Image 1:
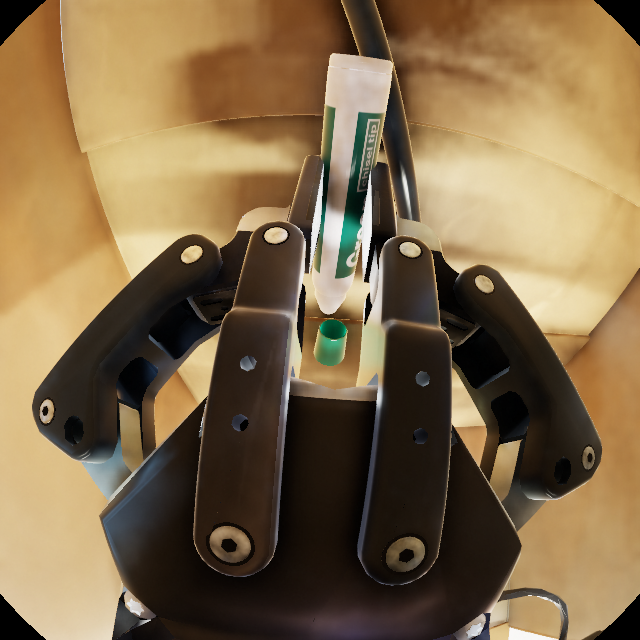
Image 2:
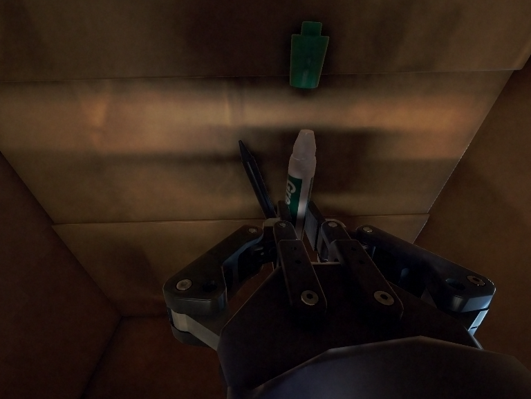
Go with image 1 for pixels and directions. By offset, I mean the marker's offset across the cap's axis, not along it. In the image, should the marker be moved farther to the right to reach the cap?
Yes
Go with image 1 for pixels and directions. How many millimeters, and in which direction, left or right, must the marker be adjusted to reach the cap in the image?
4.1 mm, right
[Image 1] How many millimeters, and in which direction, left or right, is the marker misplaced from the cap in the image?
4.1 mm, left
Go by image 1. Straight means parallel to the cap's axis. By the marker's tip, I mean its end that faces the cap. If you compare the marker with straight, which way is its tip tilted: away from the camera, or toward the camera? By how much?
Away from the camera, 6 degrees
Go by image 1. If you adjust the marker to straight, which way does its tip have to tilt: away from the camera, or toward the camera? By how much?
Toward the camera, 6 degrees
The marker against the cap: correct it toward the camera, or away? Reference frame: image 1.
away
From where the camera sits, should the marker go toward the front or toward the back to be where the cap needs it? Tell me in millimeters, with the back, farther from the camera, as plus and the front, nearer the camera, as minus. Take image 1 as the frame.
+8.3 mm
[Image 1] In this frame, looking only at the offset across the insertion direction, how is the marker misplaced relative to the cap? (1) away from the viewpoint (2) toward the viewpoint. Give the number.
2
